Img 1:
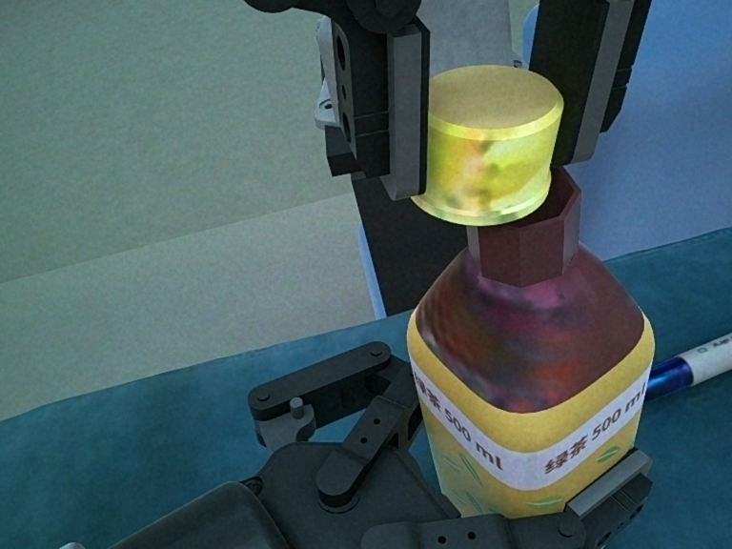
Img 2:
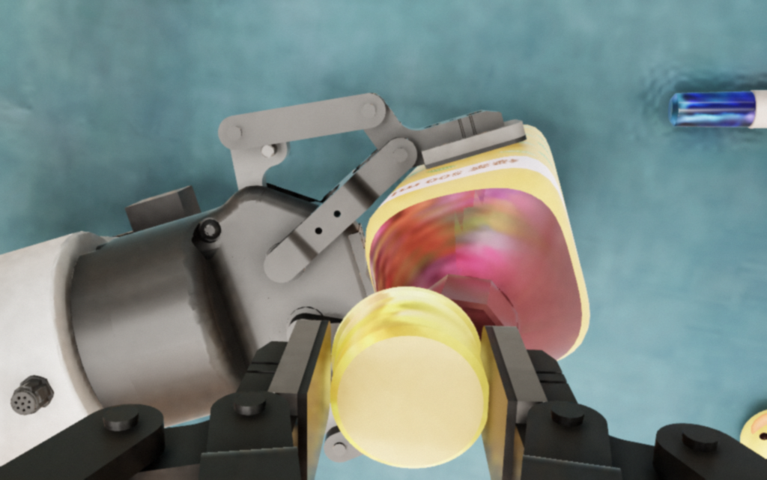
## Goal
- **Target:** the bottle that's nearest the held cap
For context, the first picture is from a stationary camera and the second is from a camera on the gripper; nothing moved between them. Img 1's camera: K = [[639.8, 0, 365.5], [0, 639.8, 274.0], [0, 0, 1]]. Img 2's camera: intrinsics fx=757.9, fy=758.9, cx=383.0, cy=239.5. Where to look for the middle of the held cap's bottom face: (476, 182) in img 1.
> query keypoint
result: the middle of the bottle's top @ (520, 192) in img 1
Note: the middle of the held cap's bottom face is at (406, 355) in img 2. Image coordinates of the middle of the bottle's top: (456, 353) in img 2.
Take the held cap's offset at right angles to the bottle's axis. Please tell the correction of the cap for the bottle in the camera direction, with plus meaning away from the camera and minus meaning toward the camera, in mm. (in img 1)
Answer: +2.9 mm

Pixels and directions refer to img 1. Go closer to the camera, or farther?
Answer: Farther.

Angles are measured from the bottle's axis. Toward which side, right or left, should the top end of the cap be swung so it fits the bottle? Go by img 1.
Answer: left

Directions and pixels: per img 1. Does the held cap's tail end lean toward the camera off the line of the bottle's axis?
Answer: No

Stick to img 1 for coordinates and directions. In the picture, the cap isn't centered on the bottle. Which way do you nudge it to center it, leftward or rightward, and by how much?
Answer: Rightward, 10.2 mm

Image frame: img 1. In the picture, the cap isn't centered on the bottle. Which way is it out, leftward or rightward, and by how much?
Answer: Leftward, 10.2 mm

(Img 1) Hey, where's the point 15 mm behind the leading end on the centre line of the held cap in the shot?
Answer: (482, 126)

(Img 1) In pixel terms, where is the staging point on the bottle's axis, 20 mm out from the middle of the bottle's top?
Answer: (519, 122)

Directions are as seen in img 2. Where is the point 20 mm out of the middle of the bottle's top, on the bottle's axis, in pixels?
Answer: (447, 391)

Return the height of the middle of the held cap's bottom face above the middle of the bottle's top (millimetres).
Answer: 6.4 mm

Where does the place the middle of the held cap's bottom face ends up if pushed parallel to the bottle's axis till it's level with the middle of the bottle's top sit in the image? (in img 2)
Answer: (410, 344)

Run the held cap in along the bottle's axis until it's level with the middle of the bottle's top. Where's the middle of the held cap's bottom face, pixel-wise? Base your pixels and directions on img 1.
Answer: (477, 203)

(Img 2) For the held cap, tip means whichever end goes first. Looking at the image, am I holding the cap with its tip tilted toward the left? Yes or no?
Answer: Yes

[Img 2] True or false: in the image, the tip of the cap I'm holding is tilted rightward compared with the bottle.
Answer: False
